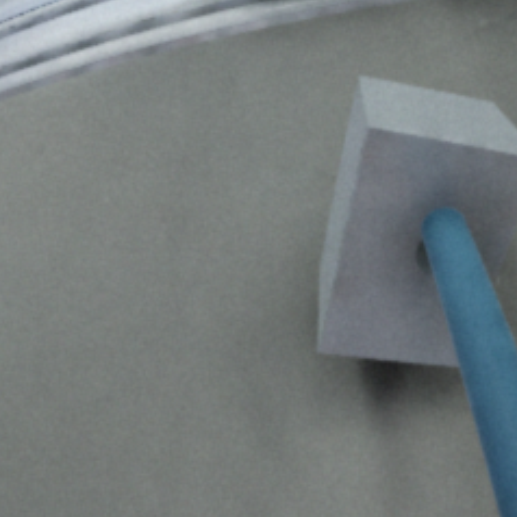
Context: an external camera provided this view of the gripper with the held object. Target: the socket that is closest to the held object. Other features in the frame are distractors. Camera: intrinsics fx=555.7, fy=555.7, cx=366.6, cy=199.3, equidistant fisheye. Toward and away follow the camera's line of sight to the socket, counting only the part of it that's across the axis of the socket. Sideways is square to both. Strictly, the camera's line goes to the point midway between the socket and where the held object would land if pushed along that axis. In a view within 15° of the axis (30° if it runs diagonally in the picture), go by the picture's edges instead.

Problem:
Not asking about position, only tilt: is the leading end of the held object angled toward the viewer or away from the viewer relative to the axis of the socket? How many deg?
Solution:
toward, 3°

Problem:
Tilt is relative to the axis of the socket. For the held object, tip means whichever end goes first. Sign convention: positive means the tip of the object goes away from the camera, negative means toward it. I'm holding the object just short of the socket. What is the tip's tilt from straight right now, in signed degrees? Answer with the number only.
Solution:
-3

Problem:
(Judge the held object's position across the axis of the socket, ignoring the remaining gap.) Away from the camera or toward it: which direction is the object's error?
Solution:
Toward the camera.

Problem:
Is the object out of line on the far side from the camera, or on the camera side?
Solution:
On the camera side, 5.5 mm.

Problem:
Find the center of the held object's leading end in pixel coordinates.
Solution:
[441, 223]

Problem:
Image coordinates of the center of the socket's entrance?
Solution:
[445, 253]

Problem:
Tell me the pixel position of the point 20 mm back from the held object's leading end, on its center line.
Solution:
[473, 315]

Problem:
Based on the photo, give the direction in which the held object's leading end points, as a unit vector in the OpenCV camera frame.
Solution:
[-0.08, -0.50, 0.86]

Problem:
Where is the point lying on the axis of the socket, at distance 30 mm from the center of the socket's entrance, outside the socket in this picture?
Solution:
[492, 400]

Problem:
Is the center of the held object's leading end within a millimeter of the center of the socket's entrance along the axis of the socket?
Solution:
yes

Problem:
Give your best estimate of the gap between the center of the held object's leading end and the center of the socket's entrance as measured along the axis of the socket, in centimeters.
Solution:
0.04 cm

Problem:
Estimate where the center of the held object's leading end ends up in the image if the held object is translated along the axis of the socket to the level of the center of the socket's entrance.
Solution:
[441, 221]
